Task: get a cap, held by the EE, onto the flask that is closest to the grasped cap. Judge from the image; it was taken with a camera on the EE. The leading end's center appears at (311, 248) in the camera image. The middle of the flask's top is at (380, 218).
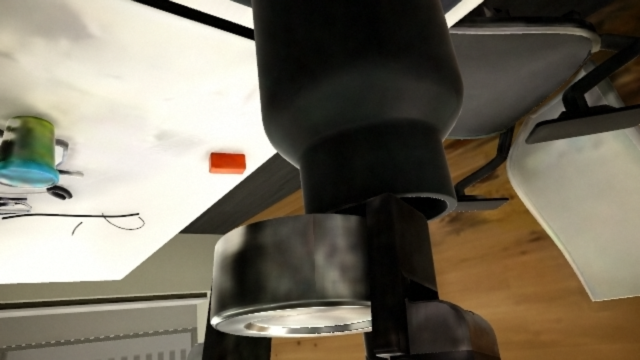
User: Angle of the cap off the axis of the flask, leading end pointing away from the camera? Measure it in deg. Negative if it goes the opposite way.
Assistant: 7

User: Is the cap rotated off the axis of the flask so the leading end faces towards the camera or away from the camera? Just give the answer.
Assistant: away

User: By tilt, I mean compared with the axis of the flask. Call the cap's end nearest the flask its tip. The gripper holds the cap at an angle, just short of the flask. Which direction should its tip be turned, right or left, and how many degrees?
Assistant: Left, 4 degrees

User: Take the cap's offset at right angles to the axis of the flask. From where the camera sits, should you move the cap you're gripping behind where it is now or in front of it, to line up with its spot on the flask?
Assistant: Behind

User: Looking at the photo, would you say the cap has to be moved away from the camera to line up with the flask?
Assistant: Yes
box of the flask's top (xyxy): [306, 193, 457, 237]
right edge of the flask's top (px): (456, 207)
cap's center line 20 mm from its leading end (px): (314, 317)
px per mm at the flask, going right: 3.1
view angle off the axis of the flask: 76 deg
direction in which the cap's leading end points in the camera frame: [-0.05, -0.89, 0.45]
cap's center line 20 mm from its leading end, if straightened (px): (320, 318)
